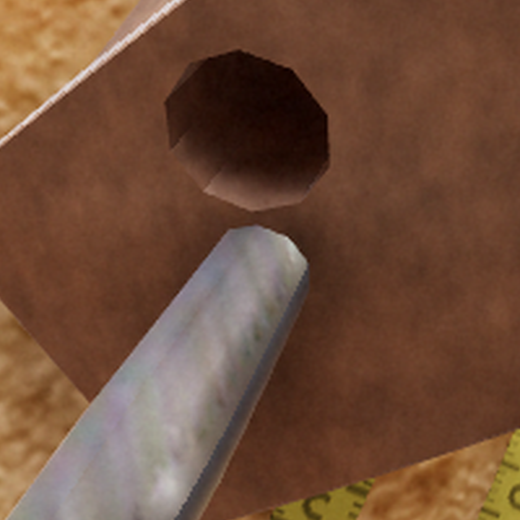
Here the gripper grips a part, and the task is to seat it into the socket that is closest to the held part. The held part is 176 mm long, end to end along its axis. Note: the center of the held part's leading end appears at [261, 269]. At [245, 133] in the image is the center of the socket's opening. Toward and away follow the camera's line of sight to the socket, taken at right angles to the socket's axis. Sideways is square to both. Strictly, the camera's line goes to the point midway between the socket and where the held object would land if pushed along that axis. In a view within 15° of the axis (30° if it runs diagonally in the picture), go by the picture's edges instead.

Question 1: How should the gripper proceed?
Shift the part 8.5 mm left and 8.8 mm towards the camera. Then guide it straight in.
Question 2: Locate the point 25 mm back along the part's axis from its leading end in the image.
[149, 448]
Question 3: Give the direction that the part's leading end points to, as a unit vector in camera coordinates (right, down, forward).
[0.43, -0.52, 0.74]
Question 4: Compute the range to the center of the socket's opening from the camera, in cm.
9.4 cm
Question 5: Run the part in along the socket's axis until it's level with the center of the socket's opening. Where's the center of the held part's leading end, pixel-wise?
[275, 246]
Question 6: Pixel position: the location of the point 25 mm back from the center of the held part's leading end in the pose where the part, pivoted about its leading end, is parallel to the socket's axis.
[147, 446]
